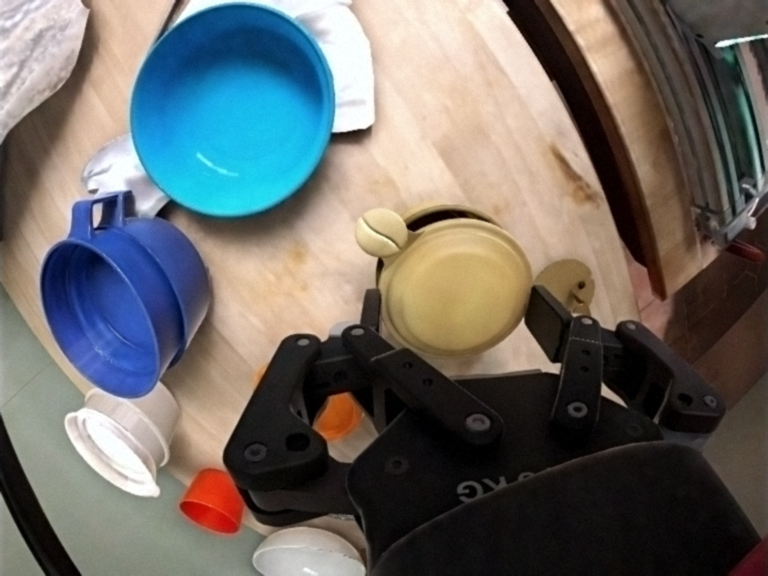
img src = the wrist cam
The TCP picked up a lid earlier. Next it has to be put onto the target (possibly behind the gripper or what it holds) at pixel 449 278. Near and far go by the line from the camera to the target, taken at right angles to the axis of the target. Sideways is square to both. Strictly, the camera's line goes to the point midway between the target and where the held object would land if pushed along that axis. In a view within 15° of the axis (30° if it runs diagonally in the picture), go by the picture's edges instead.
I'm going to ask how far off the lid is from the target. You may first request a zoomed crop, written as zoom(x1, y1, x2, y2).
zoom(270, 90, 580, 400)
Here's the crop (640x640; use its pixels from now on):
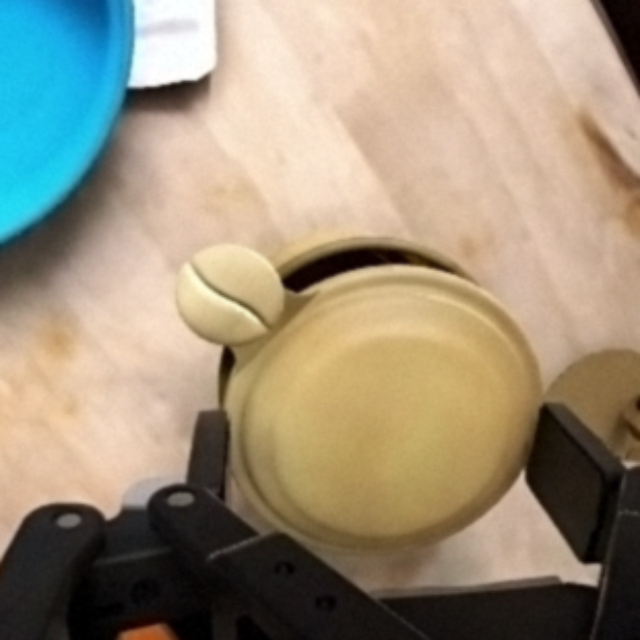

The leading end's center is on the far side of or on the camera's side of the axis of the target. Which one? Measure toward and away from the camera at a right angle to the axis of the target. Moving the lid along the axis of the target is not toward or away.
far side

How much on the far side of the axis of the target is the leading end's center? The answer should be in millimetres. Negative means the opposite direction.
6.5

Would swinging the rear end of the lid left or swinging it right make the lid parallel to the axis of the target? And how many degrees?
right, 3.4°

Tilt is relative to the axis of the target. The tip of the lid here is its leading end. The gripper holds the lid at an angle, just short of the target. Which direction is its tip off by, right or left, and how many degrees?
Right, 3.4 degrees

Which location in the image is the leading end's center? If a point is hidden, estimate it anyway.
(386, 423)

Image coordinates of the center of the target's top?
(371, 390)

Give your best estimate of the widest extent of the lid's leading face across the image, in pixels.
324 px

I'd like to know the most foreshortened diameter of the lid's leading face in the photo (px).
278 px

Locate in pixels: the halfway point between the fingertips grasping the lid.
(378, 431)

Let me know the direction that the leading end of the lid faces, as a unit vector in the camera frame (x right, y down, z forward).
[0.01, -0.48, 0.88]

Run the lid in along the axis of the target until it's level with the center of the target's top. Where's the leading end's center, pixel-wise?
(381, 413)
